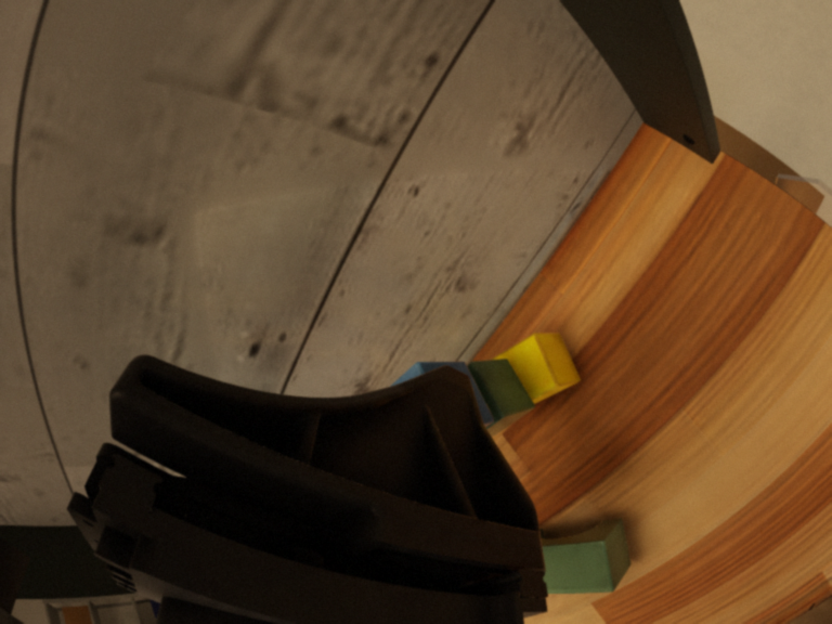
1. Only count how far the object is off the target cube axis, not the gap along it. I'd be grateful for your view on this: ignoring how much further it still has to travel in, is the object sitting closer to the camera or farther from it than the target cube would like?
closer

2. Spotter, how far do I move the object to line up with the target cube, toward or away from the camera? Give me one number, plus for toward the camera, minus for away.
-1.6 mm

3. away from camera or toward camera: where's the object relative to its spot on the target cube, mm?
toward camera, 1.6 mm
